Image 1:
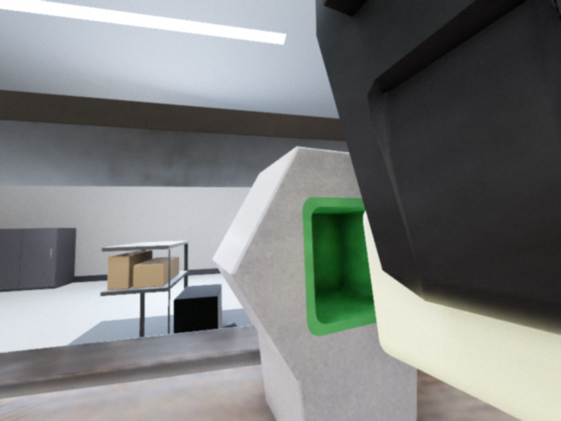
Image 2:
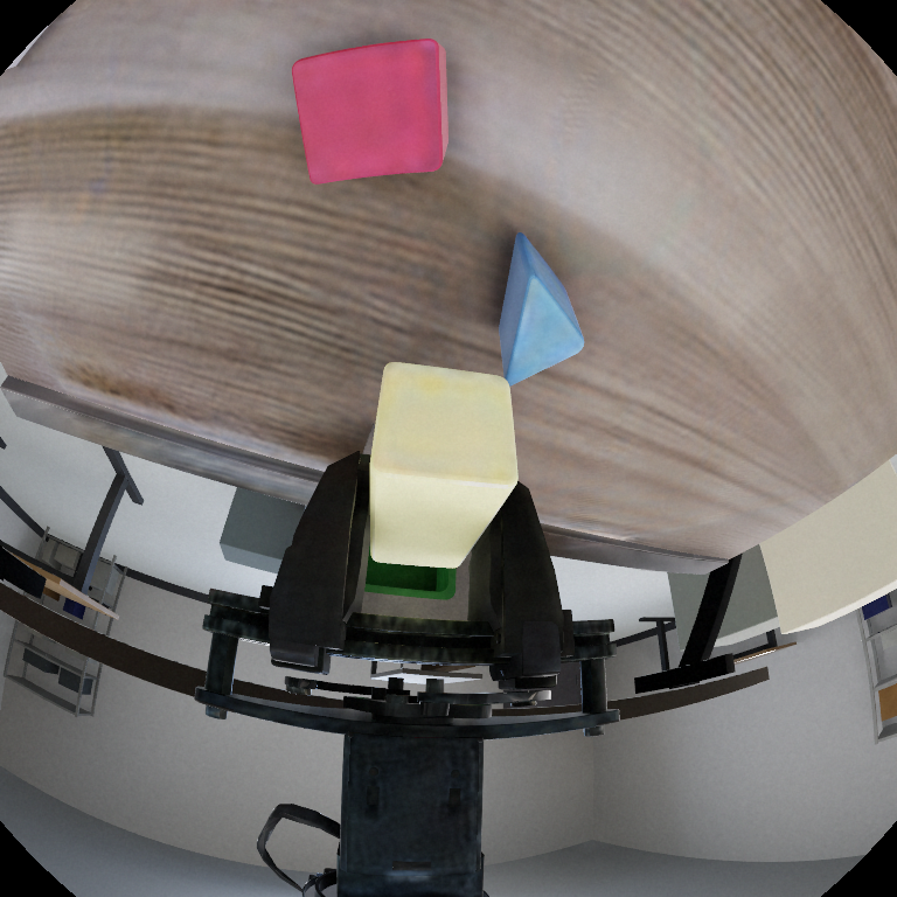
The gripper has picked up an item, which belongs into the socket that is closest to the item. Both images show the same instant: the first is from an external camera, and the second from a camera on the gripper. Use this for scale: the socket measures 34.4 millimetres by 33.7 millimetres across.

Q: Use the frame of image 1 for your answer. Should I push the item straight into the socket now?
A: No. Swing the item's rear end 4° toward the bottom of the picture, pivoting on its leading end. Shift the item 2.2 mm to the far side. Then slide it straight in.
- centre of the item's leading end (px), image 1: (416, 269)
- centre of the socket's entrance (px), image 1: (359, 260)
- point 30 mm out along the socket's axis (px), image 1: (461, 277)
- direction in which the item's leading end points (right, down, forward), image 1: [-0.40, 0.16, 0.90]
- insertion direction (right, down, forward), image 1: [-0.39, 0.08, 0.92]
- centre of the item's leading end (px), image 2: (418, 523)
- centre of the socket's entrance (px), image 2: (406, 545)
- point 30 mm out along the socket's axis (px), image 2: (414, 510)
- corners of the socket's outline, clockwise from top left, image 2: (368, 501), (450, 511), (448, 592), (356, 583)
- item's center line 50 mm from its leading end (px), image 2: (441, 444)
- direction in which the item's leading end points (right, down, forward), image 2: [-0.17, 0.52, 0.83]
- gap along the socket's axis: 21.6 mm
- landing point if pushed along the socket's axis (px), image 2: (411, 547)
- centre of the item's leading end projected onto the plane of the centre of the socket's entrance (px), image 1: (353, 259)

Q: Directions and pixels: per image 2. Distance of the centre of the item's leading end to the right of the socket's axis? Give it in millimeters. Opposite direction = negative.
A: 2.1

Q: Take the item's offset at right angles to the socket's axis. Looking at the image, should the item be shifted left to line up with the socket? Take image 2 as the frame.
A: Yes
